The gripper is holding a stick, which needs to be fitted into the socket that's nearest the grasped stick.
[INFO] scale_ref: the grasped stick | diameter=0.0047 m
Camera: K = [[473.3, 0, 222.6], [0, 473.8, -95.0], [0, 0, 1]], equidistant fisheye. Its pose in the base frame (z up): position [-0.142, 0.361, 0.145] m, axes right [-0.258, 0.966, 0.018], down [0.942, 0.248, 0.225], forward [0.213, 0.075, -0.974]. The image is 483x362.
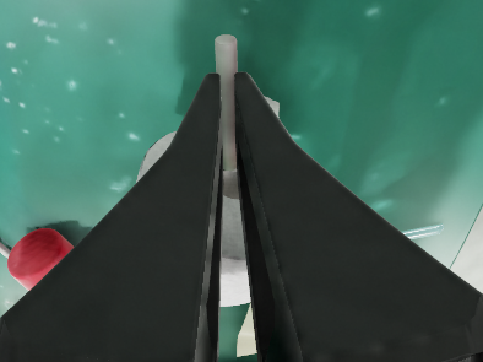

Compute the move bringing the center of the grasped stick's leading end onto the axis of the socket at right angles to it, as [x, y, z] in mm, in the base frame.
[0.0, 3.7, -1.8]
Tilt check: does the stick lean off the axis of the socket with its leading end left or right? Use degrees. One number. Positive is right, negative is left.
16
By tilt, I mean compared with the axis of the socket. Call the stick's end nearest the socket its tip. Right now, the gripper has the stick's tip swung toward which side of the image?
Right
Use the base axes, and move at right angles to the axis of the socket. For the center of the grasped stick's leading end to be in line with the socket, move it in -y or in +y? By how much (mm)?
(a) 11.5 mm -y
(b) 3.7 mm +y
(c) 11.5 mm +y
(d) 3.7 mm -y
b
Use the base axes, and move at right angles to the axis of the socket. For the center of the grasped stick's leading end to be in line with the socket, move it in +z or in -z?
-z
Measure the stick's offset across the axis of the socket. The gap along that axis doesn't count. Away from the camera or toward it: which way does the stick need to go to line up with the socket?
away
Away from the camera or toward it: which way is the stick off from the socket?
toward
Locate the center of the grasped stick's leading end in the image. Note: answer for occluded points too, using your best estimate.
(229, 165)
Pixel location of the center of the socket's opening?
(233, 184)
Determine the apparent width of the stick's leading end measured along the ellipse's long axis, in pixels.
19
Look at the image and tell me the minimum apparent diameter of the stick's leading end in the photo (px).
12
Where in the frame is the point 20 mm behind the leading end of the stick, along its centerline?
(227, 104)
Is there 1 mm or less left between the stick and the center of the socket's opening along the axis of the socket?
no
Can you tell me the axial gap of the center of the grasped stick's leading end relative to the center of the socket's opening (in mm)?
8.7
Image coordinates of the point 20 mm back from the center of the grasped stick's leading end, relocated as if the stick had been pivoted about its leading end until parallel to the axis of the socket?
(253, 106)
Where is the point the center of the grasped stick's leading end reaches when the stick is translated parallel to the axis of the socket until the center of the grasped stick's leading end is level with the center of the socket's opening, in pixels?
(220, 187)
